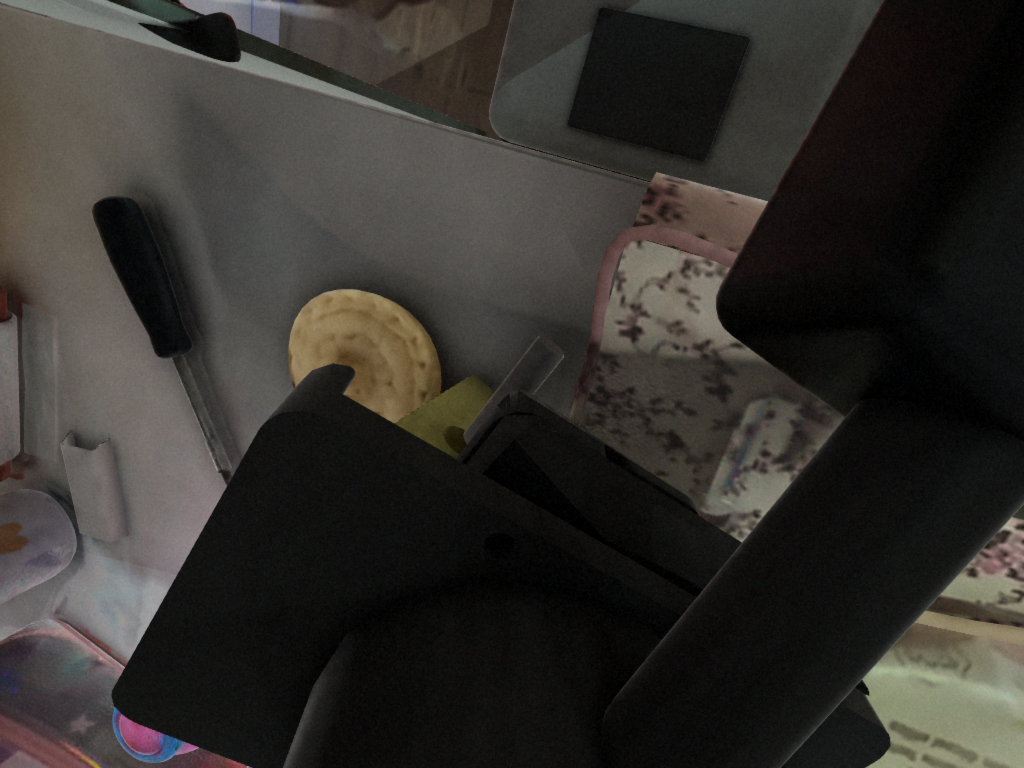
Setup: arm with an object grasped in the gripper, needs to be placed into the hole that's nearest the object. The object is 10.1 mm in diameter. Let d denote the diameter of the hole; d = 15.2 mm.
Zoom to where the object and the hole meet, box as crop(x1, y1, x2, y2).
crop(390, 340, 590, 540)
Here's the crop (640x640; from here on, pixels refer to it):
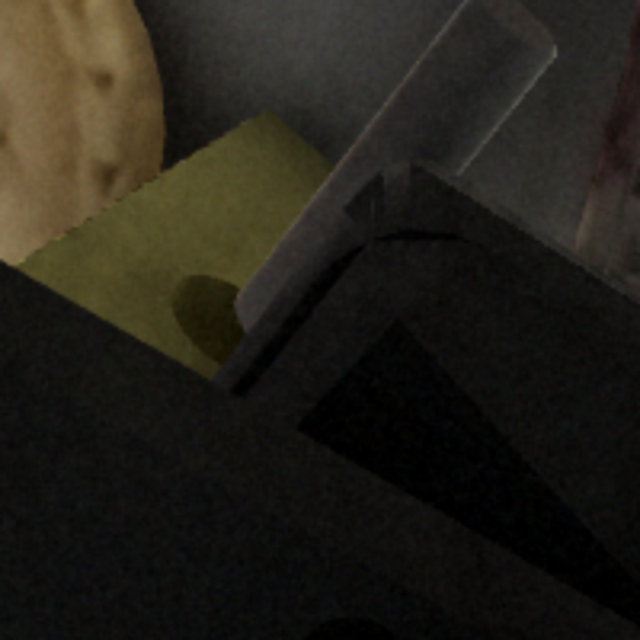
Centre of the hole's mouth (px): (229, 325)
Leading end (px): (267, 334)
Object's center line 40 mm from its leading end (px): (489, 54)
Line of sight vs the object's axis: 59°
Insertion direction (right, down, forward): [-0.57, 0.71, 0.42]
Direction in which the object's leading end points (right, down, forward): [-0.57, 0.72, 0.40]
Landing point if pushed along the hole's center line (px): (231, 379)
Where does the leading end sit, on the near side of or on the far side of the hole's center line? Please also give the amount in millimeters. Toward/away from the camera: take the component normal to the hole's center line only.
Near side, 8 mm
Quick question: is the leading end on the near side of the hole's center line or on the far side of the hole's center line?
Near side
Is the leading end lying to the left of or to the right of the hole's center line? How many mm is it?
Right, 4 mm
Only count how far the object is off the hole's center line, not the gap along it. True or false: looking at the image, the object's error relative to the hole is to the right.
True
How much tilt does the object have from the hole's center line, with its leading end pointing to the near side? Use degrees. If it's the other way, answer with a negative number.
1
